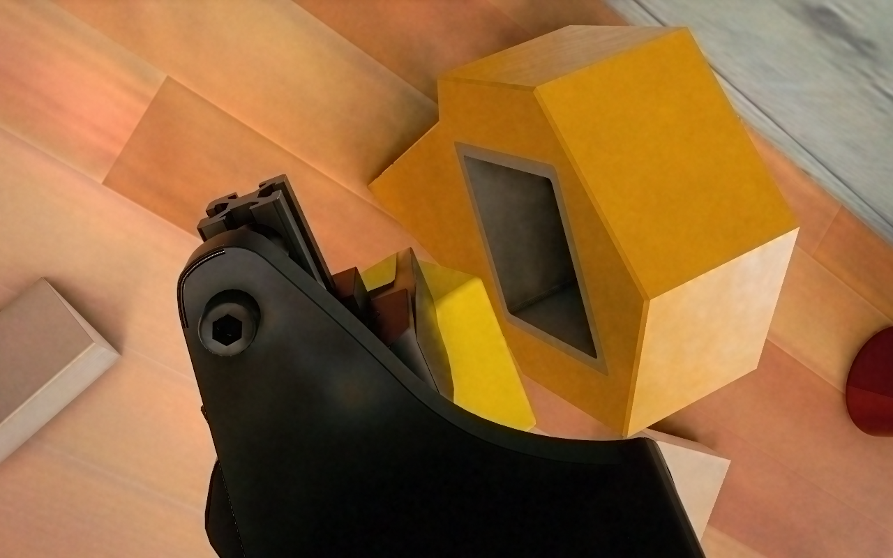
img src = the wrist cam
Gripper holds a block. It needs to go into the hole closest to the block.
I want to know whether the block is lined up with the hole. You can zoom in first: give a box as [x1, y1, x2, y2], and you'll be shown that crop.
[310, 50, 780, 520]
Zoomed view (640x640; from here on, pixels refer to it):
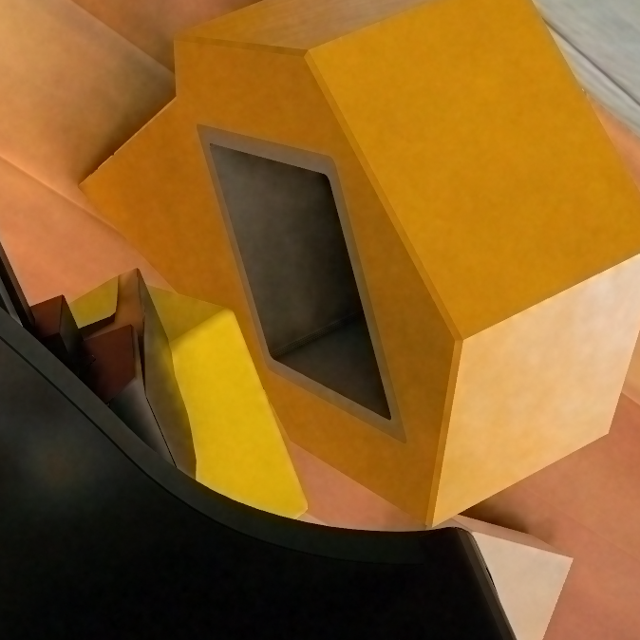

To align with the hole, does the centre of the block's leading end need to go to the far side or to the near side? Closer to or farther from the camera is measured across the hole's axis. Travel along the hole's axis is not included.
Far side

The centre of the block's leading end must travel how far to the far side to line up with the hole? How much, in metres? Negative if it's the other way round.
+0.0007
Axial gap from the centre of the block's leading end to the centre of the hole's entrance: 0.0176 m

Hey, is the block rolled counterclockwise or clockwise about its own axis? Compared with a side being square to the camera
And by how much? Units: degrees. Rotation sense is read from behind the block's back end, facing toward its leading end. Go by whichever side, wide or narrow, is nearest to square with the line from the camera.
27 deg clockwise
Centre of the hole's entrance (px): (296, 275)

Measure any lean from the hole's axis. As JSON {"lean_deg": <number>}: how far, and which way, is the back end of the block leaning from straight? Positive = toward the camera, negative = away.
{"lean_deg": 5}

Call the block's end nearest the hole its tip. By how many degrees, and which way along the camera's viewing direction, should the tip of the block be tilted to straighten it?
5° toward the camera
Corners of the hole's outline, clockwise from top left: (207, 142), (327, 174), (392, 422), (270, 357)
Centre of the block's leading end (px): (211, 387)
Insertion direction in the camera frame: [0.87, -0.39, 0.31]
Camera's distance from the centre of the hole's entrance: 19.6 cm
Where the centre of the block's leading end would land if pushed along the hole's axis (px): (325, 333)

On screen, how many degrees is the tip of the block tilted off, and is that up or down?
7°, up
